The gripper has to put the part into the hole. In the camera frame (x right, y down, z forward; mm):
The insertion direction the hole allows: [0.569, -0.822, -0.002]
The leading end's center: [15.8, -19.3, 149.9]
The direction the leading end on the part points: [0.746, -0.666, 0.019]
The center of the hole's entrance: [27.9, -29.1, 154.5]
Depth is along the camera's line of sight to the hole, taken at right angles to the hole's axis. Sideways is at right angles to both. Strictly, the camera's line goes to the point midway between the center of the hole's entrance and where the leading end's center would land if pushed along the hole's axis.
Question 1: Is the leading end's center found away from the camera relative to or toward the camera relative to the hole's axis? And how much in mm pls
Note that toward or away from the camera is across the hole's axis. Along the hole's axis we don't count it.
toward, 5 mm
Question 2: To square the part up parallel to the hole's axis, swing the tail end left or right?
right
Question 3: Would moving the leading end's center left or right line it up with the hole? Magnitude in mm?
right, 4 mm
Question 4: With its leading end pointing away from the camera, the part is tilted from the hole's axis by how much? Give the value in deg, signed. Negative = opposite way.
+2
